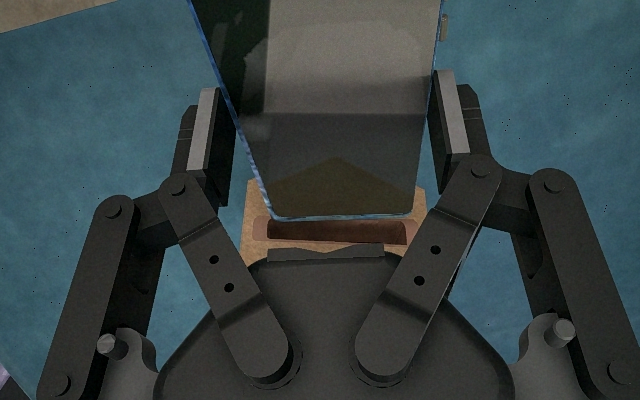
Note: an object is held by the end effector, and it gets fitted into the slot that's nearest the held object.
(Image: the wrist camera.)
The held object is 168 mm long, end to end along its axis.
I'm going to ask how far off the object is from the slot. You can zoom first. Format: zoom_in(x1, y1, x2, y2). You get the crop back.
zoom_in(180, 0, 520, 340)
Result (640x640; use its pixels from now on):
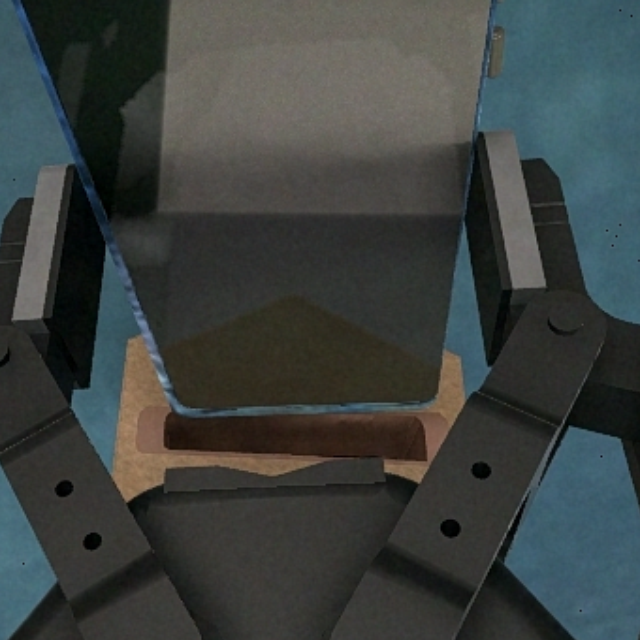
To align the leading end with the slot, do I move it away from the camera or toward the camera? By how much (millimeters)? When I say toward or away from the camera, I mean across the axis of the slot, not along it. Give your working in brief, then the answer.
Leading end at [302, 402], slot at [295, 432]
Gap along the axis ≈ 18.9 mm
Pushed straight in, it lands at [295, 434]
Its miss has a component of 1.9 px toward the camera
Scale that way ≈ 3.03 px/mm
Offset = 1.9 / 3.03 = 0.6 mm
Answer: away, 0.6 mm
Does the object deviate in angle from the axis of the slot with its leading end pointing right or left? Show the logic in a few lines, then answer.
Leading end at [302, 402]
50 mm back along its center line: [289, 292]
If it were straight, that would be at [325, 291]
The difference has a component of 35.2 px left
At about 4.46 px/mm, that's 35.2 / 4.46 = 7.9 mm
Its rear end leans asin(7.9 / 50) = 9° that way, so its leading end points right
Answer: right
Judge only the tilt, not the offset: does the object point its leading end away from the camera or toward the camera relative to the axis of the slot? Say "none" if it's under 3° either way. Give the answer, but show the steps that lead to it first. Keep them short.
Leading end at [302, 402]
50 mm back along its center line: [289, 292]
If it were straight, that would be at [325, 291]
The difference has a component of 6.0 px toward the camera
At about 3.55 px/mm, that's 6.0 / 3.55 = 1.7 mm
Its rear end leans asin(1.7 / 50) = 2° that way, so its leading end points away from the camera
Answer: none
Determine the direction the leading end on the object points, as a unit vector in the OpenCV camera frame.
[0.10, 0.52, 0.85]
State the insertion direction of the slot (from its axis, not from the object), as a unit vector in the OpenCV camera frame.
[-0.07, 0.52, 0.85]
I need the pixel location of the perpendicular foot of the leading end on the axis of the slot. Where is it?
[302, 400]
